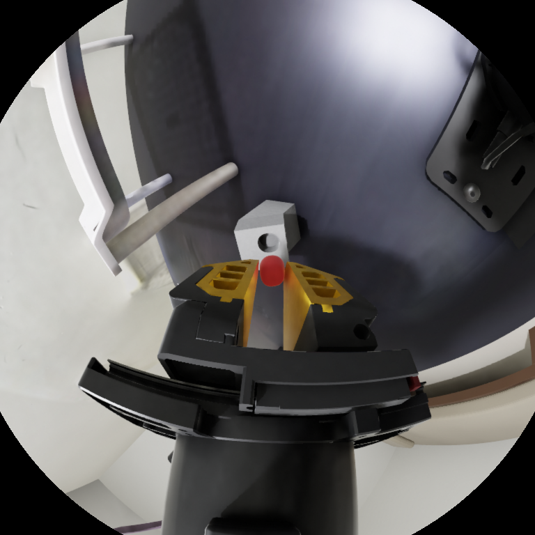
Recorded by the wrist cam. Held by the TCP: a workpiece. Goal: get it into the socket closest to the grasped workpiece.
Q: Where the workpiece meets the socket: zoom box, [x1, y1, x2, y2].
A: [220, 200, 320, 300]
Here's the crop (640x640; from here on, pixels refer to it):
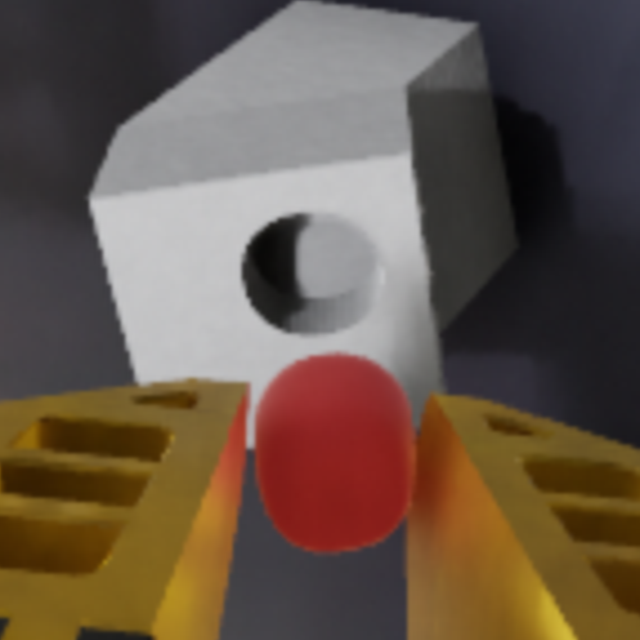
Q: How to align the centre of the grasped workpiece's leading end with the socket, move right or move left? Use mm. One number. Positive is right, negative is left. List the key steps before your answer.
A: Leading end at (333, 424), socket at (312, 275)
Gap along the axis ≈ 33.7 mm
Pushed straight in, it lands at (336, 273)
Its miss has a component of 24.5 px right
Scale that way ≈ 8.12 px/mm
Offset = 24.5 / 8.12 = 3.0 mm
Answer: -3.0
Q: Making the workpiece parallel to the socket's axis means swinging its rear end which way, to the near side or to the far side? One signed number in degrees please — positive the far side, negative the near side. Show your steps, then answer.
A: If it were straight, the workpiece would be seen about 34° from end-on
It's seen about 23° from end-on
Its rear end leans 34 - 23 = 11° to the near side, so its leading end points to the far side
Answer: 11
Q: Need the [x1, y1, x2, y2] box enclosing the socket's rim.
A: [241, 211, 382, 335]
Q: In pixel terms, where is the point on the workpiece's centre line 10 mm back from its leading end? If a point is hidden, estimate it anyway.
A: (334, 464)
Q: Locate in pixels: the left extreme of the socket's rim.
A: (239, 272)
